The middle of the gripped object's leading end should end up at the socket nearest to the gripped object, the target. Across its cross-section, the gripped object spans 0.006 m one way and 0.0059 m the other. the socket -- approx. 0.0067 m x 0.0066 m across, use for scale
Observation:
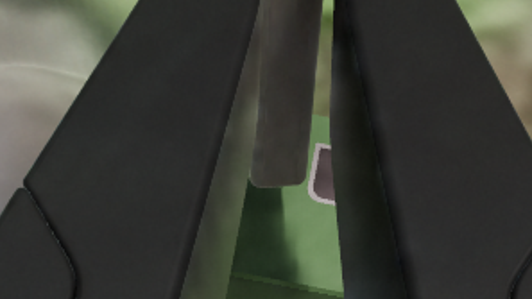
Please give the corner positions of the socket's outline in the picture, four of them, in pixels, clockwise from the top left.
[320, 147], [377, 158], [369, 207], [311, 196]
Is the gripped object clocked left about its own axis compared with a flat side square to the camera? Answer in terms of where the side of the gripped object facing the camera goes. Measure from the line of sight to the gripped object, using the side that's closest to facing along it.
No
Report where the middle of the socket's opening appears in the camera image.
[344, 177]
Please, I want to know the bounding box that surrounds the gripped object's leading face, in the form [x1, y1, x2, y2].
[245, 141, 307, 193]
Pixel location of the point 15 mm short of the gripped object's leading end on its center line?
[281, 84]
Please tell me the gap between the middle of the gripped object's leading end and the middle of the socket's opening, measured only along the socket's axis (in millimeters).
8
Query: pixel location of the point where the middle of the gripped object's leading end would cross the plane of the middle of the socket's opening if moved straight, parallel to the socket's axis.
[269, 206]
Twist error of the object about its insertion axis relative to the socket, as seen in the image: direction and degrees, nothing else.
counterclockwise 15.3°
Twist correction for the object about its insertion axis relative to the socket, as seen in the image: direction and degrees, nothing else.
clockwise 15.3°
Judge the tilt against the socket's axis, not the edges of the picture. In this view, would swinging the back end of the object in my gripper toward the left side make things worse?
Yes
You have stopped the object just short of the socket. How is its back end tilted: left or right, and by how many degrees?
Left, 3.2°
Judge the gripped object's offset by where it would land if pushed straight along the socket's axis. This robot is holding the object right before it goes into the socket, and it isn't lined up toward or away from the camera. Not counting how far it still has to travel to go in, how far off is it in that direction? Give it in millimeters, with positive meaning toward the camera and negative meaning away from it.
+6 mm
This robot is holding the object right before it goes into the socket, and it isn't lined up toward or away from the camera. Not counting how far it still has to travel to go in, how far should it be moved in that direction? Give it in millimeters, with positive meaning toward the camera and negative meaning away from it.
-6 mm
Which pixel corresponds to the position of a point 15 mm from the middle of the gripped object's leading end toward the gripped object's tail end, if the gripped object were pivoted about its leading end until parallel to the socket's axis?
[290, 85]
